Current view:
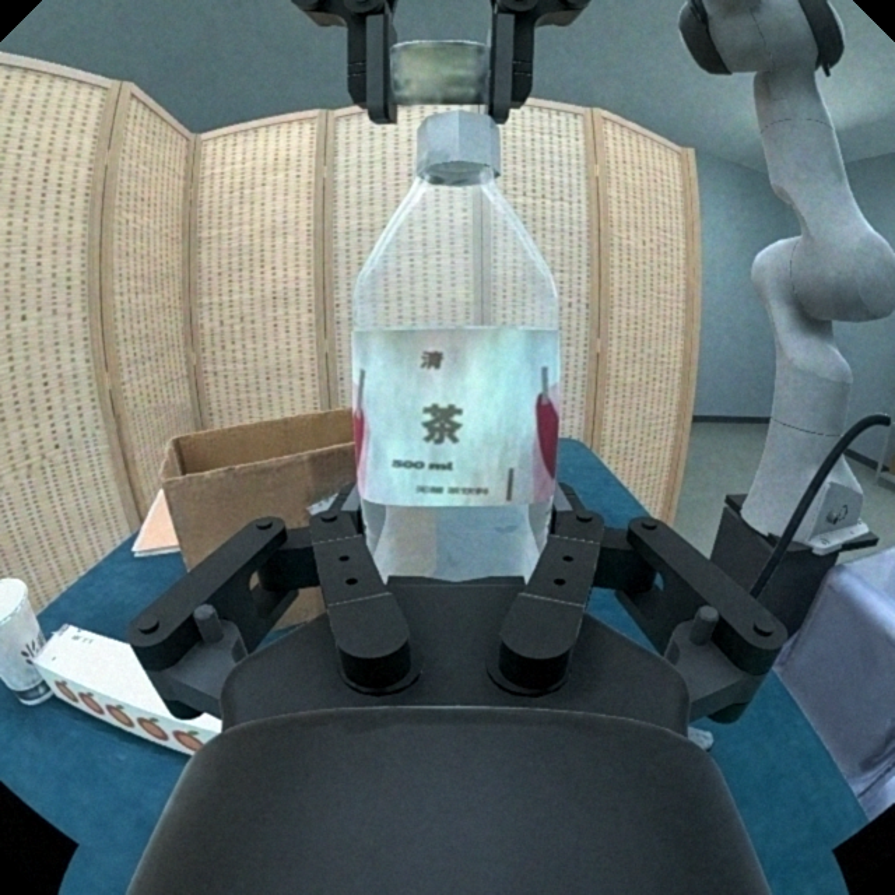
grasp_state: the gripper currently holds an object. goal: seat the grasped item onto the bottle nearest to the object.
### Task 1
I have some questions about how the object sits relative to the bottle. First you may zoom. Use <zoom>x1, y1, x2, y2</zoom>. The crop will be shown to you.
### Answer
<zoom>350, 0, 590, 240</zoom>
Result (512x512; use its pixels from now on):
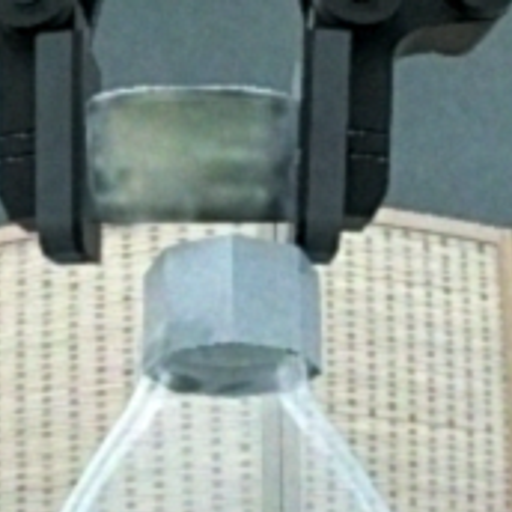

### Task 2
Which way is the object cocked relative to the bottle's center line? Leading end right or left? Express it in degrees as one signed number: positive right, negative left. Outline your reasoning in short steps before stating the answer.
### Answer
Leading end at [192, 217]
20 mm back along its center line: [192, 101]
If it were straight, that would be at [191, 123]
The difference has a component of 2.5 px right
At about 6.56 px/mm, that's 2.5 / 6.56 = 0.4 mm
Its top leans asin(0.4 / 20) = 1° that way, so its leading end points left
=> -1

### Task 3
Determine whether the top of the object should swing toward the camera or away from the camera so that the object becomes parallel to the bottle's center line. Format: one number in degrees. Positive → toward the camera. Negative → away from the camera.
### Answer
-33

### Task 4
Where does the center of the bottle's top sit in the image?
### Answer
[231, 271]

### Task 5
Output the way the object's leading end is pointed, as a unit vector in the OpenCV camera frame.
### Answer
[-0.01, 0.63, 0.78]

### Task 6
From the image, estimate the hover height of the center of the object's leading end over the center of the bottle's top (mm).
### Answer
10.2 mm

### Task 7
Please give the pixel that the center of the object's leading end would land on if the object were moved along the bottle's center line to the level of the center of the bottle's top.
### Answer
[192, 271]
